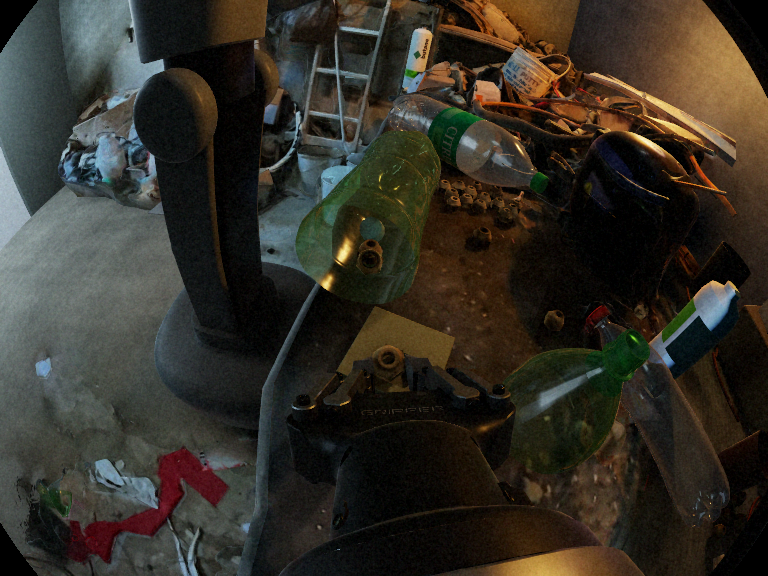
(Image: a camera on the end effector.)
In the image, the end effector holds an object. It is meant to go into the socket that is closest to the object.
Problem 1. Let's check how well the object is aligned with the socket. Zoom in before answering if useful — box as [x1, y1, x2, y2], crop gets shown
[330, 320, 430, 420]
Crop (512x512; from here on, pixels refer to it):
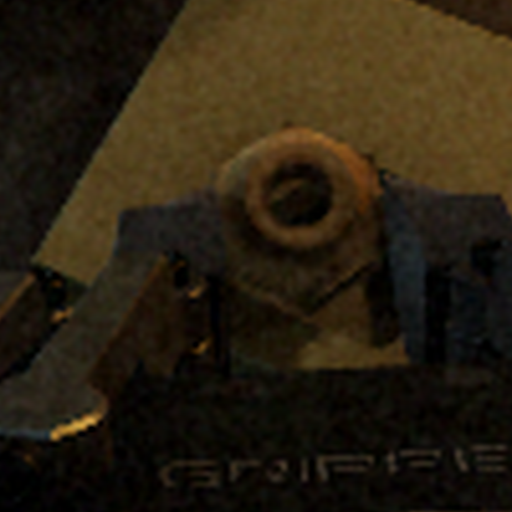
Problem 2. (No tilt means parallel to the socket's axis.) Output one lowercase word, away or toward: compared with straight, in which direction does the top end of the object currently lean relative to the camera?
toward
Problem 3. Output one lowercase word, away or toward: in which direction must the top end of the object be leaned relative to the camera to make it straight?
away
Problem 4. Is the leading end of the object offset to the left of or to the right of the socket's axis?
left
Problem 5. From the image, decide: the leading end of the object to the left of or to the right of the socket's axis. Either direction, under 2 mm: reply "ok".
left
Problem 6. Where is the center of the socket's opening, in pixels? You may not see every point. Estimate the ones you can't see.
[363, 250]
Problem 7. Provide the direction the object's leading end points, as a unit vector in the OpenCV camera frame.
[-0.02, 0.50, 0.86]
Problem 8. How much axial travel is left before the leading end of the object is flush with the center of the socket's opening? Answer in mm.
3.4 mm
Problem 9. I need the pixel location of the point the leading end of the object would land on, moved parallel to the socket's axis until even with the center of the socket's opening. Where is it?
[294, 241]
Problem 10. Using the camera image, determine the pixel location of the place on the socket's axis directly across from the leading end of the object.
[366, 240]
